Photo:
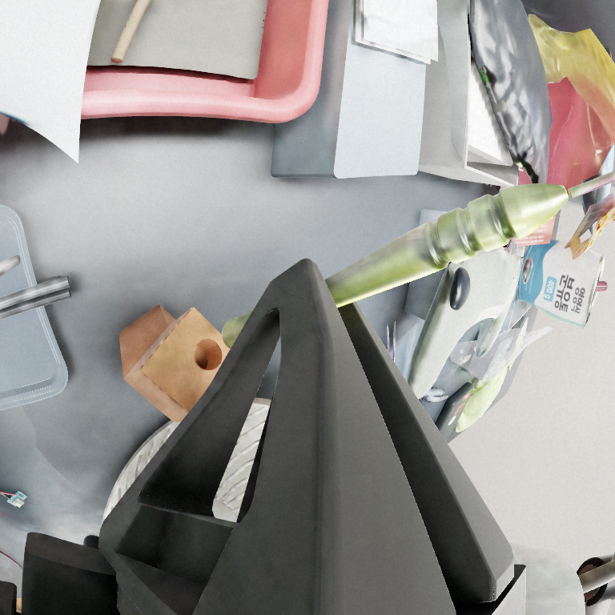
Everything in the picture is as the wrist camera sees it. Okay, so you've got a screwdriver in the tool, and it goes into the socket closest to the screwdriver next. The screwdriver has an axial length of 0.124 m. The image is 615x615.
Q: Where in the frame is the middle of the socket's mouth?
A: (207, 354)
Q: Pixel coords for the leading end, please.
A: (233, 335)
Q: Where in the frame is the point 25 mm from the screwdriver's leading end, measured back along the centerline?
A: (280, 315)
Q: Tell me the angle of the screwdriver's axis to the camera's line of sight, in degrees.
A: 34°
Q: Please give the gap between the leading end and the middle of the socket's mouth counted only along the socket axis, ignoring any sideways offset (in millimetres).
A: 15.0 mm
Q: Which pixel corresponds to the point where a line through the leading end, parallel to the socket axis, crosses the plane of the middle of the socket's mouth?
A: (214, 344)
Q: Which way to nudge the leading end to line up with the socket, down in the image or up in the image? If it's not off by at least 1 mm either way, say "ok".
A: down
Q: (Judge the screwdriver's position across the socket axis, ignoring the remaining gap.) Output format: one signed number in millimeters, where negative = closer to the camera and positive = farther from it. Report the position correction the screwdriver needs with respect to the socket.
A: -4.0
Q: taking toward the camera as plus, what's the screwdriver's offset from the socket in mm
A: -4.0 mm
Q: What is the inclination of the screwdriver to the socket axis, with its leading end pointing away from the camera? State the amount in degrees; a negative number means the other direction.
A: -1
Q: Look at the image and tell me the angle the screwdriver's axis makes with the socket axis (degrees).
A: 1°
